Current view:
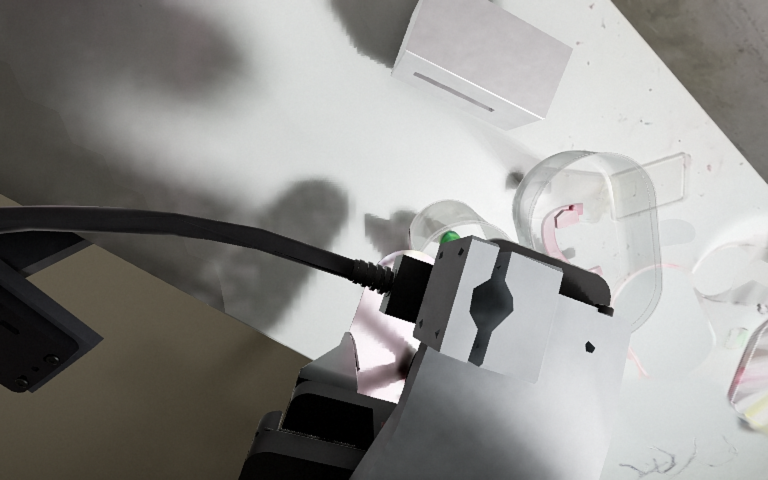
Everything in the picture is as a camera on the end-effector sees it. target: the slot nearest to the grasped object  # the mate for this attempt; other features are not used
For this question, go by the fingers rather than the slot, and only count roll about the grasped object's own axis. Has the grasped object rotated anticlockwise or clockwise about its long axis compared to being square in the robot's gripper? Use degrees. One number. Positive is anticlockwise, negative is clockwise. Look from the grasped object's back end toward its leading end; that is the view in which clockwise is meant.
-2.0
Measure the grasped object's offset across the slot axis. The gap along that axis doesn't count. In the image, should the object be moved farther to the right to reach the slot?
No
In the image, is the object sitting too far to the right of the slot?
Yes
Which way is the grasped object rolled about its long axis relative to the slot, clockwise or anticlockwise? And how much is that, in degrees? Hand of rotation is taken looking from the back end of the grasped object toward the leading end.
anticlockwise, 1.0 deg
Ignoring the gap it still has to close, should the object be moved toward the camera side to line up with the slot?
No
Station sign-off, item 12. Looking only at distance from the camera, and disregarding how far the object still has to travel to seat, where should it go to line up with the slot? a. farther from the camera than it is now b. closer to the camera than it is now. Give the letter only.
a
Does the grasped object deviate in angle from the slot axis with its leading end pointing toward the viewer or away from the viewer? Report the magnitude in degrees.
away, 0.6 deg
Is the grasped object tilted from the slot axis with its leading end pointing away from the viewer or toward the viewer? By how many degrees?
away, 0.6 deg
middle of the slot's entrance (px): [455, 92]
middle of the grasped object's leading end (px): [421, 251]
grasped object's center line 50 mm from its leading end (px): [391, 331]
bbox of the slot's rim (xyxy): [413, 72, 494, 111]
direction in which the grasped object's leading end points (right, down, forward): [0.34, -0.94, -0.07]
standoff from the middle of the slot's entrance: 91 mm
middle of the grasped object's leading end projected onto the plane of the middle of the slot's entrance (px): [480, 99]
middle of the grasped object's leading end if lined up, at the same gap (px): [397, 242]
